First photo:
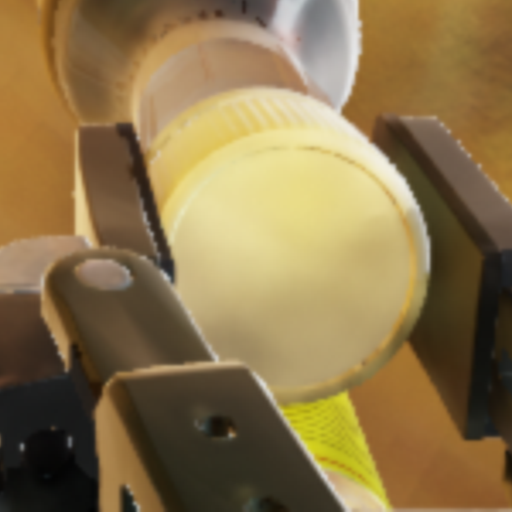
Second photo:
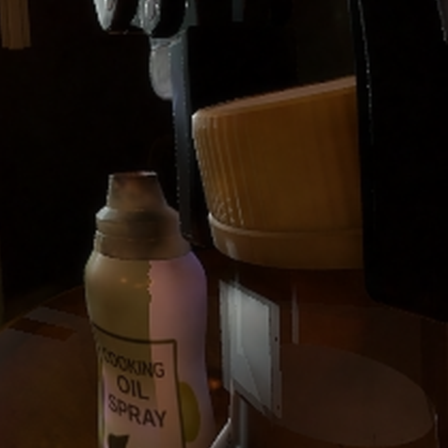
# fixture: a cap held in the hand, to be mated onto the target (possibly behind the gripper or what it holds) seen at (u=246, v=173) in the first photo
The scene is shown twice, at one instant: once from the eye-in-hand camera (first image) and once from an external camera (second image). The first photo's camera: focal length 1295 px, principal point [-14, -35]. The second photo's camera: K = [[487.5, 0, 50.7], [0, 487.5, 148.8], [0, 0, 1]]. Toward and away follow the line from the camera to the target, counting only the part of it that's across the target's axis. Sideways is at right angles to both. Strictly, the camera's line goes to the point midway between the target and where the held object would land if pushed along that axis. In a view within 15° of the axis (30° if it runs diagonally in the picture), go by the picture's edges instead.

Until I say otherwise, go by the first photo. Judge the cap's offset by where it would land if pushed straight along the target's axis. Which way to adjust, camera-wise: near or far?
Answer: Near.

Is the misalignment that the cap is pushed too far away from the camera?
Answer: Yes

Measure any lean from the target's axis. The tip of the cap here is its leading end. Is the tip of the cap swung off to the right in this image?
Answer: No.

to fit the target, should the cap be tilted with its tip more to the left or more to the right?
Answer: right

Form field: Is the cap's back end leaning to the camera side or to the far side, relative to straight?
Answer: The back end leans 7° to the camera side.

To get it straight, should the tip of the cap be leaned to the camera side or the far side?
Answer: Lean it 7° to the camera side.

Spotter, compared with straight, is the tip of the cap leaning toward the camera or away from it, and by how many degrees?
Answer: Away from the camera, 7°
